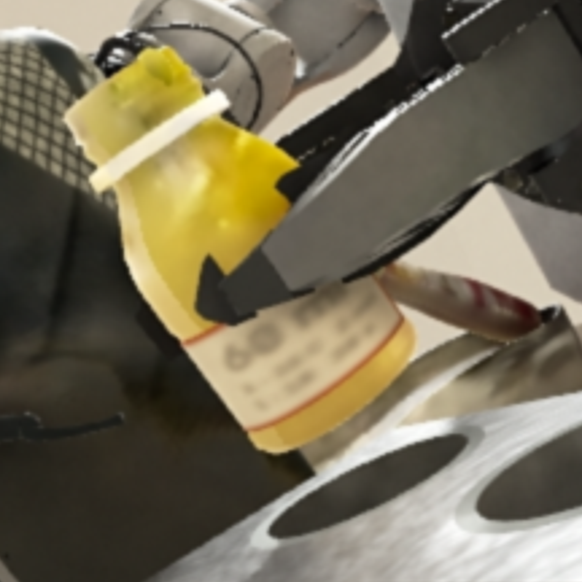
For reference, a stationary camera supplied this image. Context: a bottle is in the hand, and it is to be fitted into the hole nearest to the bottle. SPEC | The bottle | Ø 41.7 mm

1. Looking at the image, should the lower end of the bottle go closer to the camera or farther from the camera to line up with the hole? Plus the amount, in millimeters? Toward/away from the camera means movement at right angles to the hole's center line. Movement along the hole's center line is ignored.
Unclear from this view: probably between 5 mm closer and 7 mm farther. I'd look again from closer, or from another side.
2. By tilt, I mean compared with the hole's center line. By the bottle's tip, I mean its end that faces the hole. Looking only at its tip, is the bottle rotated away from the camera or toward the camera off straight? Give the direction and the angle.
Away from the camera, 6°
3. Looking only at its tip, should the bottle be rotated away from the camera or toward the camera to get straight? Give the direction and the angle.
Toward the camera, 6°
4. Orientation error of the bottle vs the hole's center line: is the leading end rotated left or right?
right
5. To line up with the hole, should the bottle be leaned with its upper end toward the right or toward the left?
Its upper end should be leaned toward the right.
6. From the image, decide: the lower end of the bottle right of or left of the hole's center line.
right
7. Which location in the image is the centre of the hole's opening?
(368, 483)
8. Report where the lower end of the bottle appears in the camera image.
(344, 397)
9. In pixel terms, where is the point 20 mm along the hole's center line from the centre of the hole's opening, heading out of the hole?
(329, 397)
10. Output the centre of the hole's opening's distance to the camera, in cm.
24.1 cm
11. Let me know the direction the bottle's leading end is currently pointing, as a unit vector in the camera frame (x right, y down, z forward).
[0.56, 0.81, 0.16]
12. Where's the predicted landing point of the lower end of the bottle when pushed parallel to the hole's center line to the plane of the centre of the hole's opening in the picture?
(380, 477)
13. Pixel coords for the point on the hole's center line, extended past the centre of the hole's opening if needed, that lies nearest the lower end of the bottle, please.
(332, 403)
